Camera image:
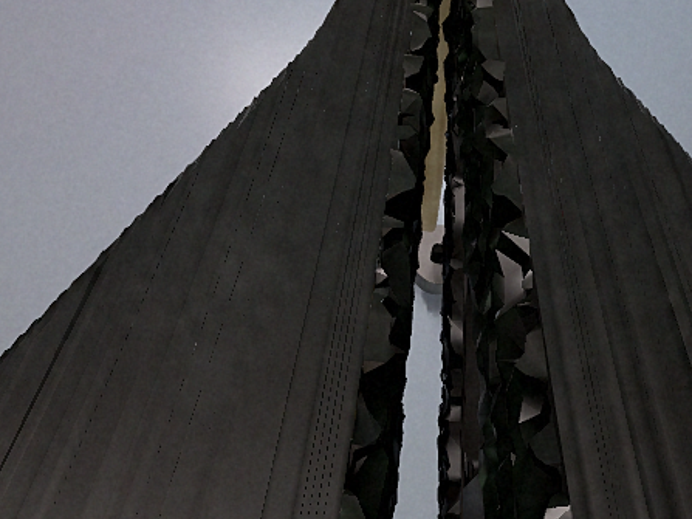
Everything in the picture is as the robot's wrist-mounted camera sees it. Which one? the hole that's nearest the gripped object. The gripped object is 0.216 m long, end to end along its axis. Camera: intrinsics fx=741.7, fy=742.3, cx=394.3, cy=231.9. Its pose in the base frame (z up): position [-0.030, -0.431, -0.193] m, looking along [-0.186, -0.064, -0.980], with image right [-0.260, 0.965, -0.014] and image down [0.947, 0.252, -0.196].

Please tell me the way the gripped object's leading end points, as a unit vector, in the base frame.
[-0.01, 0.01, -1.00]

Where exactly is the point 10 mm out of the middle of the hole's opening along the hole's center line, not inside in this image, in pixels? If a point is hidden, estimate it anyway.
(442, 249)

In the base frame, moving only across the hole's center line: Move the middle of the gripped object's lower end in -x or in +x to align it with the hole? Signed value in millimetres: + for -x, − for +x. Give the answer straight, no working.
-3

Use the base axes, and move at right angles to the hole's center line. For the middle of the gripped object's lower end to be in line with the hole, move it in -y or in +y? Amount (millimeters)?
+y, 8 mm

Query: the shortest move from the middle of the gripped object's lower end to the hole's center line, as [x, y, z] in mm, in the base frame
[2.7, 7.6, 0.0]

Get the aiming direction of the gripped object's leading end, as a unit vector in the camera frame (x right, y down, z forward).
[0.03, 0.19, 0.98]

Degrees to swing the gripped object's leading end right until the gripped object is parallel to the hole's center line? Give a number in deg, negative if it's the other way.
-0.7

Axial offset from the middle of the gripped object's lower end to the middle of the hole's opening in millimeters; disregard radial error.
Can't tell exactly when looking along the axis: about 22 to 52 mm. A side view would settle it.

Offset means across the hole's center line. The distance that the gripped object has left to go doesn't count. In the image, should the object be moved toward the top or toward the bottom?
Bottom

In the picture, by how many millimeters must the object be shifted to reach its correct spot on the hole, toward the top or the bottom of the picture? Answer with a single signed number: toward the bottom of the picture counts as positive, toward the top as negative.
+5 mm

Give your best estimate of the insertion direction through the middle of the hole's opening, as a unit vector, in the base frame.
[0.00, 0.00, -1.00]

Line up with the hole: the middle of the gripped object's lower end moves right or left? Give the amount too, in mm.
right, 7 mm

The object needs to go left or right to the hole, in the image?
Right

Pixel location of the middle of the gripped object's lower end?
(426, 221)

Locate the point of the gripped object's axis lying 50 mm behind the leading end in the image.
(429, 184)

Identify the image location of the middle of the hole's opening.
(441, 254)
